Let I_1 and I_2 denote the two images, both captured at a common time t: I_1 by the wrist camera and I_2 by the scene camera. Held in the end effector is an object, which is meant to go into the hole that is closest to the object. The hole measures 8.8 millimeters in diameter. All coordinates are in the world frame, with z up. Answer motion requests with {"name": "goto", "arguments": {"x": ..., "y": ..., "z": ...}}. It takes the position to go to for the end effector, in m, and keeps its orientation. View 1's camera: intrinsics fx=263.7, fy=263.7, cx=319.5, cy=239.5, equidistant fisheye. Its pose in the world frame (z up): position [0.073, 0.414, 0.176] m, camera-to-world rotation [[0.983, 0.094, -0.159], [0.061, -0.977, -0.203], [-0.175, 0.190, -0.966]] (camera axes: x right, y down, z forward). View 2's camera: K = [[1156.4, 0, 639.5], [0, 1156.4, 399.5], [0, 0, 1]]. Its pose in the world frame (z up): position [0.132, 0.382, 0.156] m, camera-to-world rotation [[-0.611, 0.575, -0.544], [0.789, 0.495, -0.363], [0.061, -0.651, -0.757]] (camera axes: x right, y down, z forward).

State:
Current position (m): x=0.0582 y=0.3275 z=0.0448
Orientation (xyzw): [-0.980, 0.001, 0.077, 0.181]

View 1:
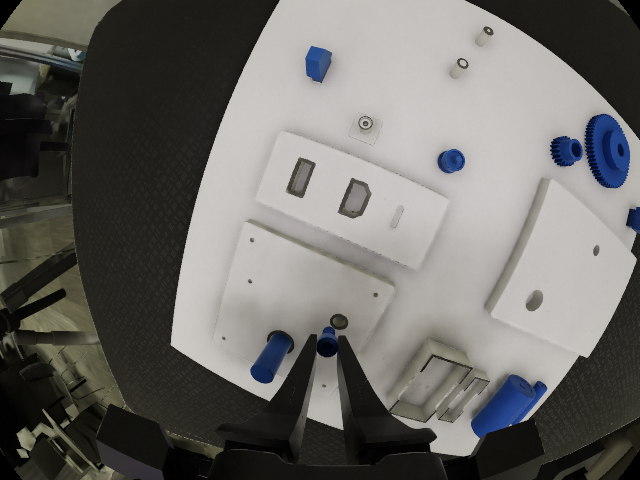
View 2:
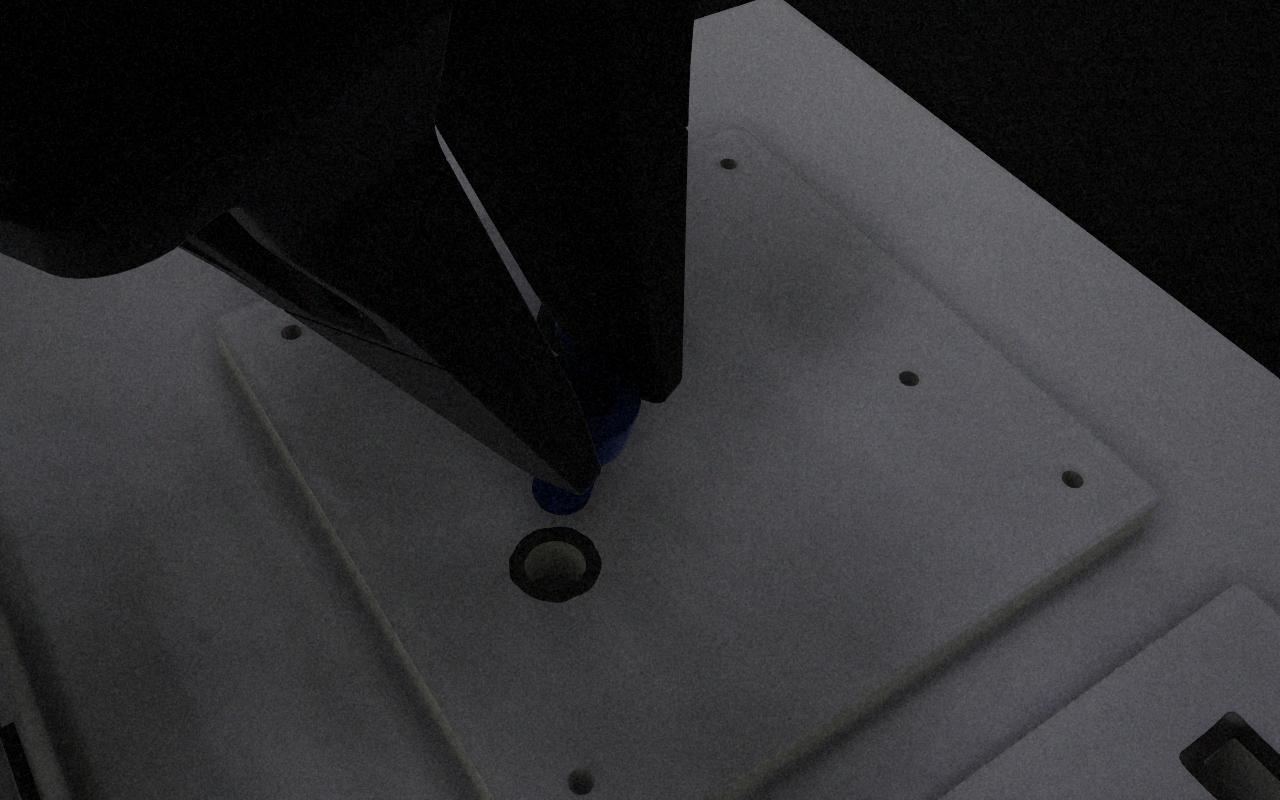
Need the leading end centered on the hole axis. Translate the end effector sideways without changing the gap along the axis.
{"name": "goto", "arguments": {"x": 0.0636, "y": 0.3311, "z": 0.0448}}
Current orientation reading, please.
[-0.980, 0.001, 0.077, 0.181]
